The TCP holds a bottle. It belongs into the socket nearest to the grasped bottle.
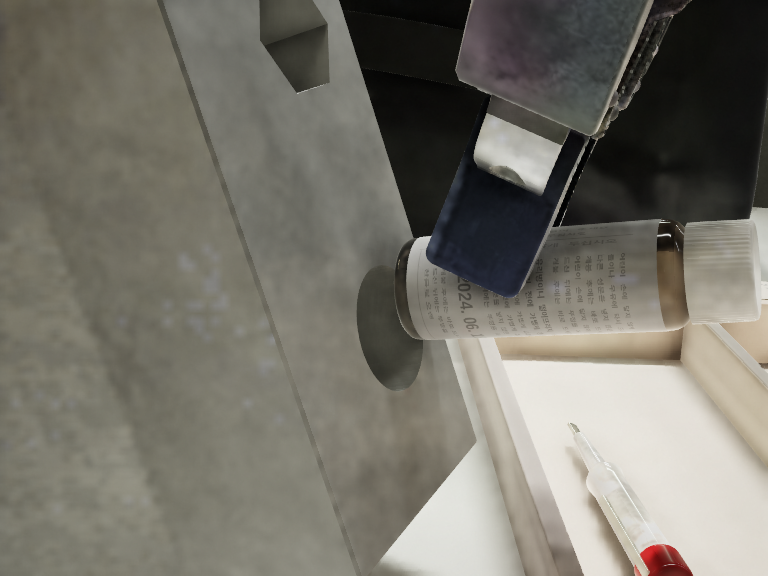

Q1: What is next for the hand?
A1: Tilt the bottle's back end 6.9 degrees toward the top of the picture and 7.2 degrees to the near side, pivoting on its leading end. Move the bottle 0.80 cm toward the bottom of the picture and 0.62 cm to the near side. Then guide it straight in.

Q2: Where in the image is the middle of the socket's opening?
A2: (391, 327)

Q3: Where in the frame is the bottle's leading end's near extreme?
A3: (391, 292)

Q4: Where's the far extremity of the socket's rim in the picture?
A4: (421, 321)

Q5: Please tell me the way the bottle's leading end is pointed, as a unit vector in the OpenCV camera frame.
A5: [-0.92, 0.05, 0.39]

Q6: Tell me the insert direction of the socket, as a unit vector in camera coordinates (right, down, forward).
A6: [-0.85, 0.17, 0.50]

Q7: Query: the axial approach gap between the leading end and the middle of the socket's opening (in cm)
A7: 0.33

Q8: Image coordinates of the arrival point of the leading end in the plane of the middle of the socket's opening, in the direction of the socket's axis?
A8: (398, 291)
